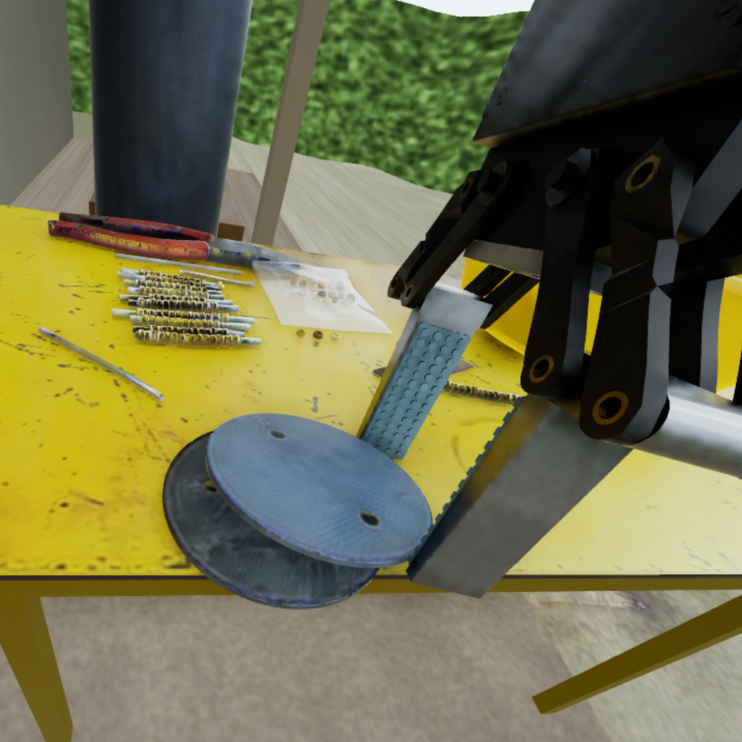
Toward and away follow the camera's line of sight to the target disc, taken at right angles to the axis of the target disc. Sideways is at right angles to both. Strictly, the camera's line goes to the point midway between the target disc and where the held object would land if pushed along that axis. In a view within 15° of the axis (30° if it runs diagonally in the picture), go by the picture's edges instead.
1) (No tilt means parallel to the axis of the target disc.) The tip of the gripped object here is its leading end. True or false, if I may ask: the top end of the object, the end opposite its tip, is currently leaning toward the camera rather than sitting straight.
False
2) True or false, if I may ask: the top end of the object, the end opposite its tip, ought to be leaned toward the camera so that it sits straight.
True
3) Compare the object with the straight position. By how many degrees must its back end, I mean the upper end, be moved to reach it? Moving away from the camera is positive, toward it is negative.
-10°
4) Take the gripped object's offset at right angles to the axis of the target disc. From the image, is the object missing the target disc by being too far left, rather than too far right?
No
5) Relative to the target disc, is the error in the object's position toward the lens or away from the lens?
Away from the lens
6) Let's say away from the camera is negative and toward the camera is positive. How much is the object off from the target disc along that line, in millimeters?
-9.7 mm
